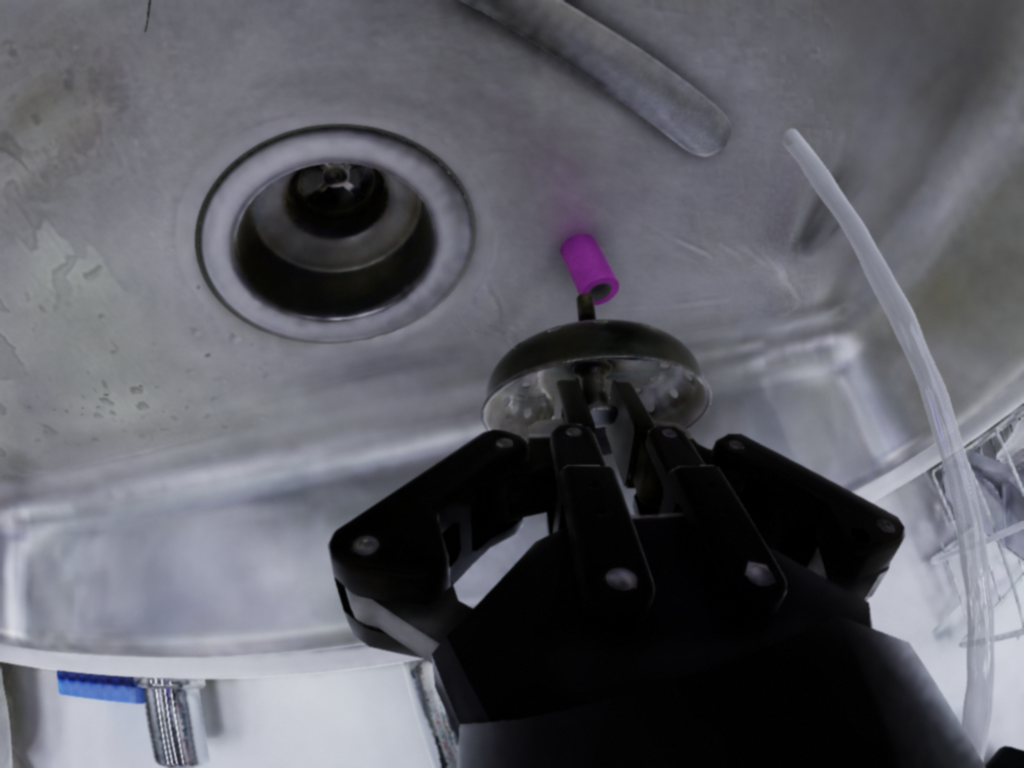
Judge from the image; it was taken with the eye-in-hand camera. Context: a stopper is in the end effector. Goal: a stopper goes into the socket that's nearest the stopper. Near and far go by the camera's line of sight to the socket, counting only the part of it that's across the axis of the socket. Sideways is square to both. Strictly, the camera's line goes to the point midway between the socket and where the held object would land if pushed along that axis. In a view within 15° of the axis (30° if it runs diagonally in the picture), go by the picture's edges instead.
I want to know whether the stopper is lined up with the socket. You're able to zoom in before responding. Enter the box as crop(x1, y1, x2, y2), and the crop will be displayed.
crop(550, 260, 660, 370)
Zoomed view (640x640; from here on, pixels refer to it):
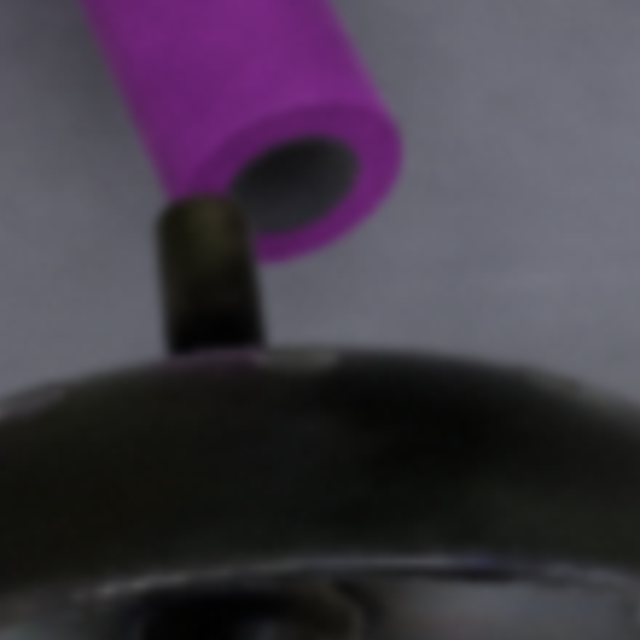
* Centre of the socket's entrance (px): (291, 185)
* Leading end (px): (201, 214)
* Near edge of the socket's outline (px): (276, 149)
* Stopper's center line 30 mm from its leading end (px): (243, 594)
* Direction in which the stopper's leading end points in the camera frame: [-0.01, -0.88, 0.47]
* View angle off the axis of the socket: 53°
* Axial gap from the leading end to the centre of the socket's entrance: 4.1 mm
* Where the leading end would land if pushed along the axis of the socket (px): (181, 171)
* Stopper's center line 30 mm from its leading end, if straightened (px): (357, 570)
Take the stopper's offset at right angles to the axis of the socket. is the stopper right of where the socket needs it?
no
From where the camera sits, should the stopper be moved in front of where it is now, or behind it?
behind
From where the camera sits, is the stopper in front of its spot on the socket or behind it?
in front
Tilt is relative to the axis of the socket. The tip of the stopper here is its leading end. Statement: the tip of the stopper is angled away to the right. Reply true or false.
true
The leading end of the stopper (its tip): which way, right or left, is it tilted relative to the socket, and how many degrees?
Right, 14°
